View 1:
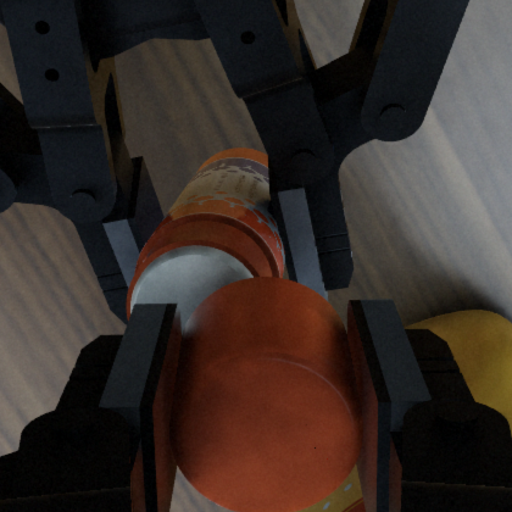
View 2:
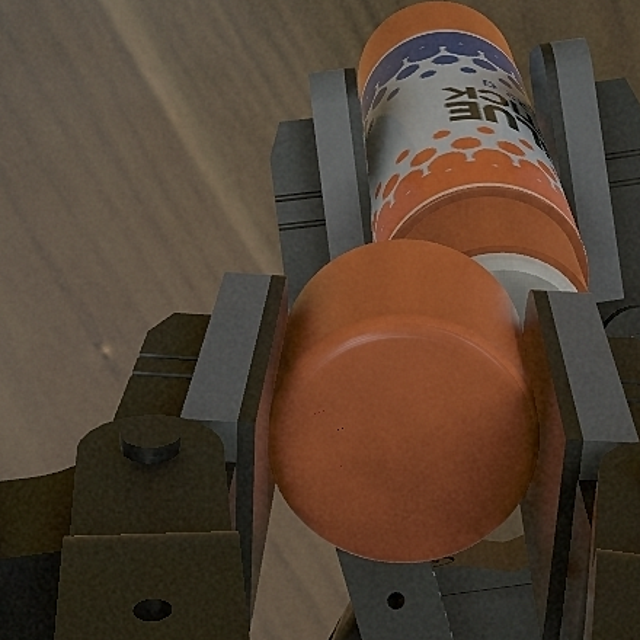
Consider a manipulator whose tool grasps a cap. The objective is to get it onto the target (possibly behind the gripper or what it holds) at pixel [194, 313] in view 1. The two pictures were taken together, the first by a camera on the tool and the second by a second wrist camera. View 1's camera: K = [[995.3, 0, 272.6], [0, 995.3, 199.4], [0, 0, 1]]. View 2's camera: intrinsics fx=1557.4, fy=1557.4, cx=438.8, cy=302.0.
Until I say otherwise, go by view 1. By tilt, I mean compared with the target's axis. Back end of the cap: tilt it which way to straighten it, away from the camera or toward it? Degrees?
Toward the camera, 6°

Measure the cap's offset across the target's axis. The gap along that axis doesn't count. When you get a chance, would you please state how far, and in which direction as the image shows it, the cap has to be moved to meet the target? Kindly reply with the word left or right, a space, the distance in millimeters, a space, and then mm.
left 13.0 mm

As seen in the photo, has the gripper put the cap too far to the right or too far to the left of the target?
It has put it too far to the right.

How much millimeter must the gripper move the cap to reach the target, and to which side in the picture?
13.0 mm to the left

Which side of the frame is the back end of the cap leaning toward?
Right

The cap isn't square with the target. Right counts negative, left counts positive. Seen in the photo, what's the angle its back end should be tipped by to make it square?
6°

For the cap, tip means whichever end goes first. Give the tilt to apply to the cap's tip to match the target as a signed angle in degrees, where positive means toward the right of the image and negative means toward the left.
+6°
